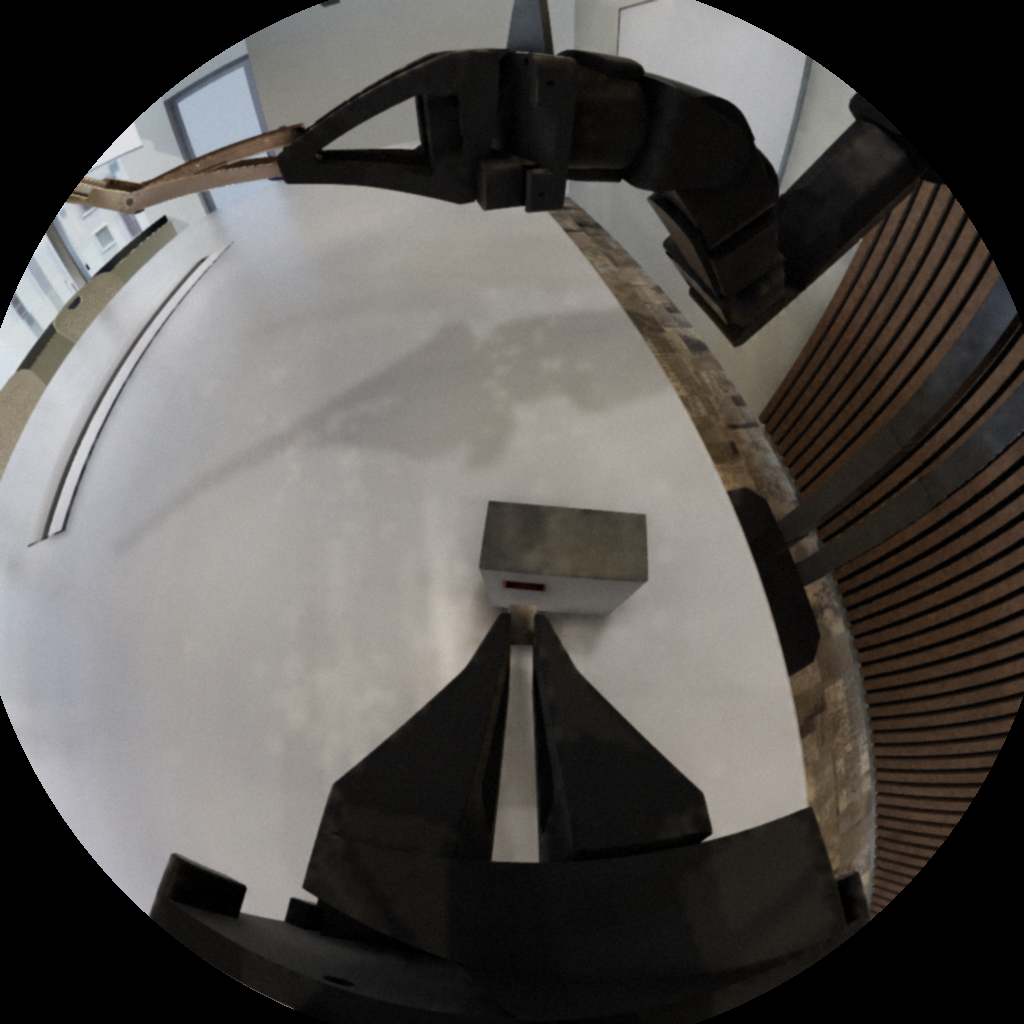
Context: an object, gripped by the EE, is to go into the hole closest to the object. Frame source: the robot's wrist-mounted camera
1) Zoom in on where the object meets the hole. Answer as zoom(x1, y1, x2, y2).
zoom(470, 570, 570, 670)
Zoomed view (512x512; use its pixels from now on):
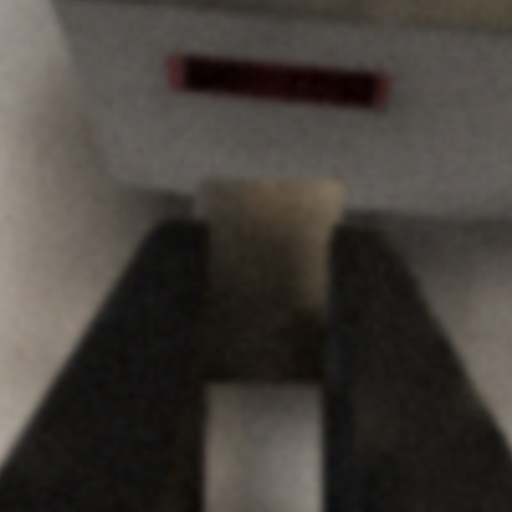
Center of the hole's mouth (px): (278, 83)
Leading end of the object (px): (270, 177)
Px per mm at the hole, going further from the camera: 4.3
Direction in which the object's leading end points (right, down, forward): [0.02, -0.98, 0.18]
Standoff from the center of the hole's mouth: 5.3 mm
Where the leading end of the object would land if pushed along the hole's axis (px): (278, 94)
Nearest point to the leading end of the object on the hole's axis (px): (269, 168)

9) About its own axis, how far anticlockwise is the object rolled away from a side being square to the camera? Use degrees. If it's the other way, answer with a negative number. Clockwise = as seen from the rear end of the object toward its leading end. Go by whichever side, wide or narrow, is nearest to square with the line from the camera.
0

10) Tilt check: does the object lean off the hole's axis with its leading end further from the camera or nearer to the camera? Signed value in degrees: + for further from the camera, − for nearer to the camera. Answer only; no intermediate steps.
-16

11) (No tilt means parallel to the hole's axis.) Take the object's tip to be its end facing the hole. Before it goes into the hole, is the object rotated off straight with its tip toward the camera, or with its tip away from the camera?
It's rotated with its tip toward the camera.

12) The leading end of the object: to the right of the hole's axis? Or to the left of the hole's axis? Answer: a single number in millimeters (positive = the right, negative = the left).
+0.1

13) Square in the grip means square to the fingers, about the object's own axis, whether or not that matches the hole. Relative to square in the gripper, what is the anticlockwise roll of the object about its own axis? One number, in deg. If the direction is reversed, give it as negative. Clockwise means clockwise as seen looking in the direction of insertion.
0

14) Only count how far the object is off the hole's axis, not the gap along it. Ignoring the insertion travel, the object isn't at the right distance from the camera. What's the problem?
It's too far from the camera.

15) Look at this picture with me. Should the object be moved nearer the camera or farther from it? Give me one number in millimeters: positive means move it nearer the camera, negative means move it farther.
+2.6 mm
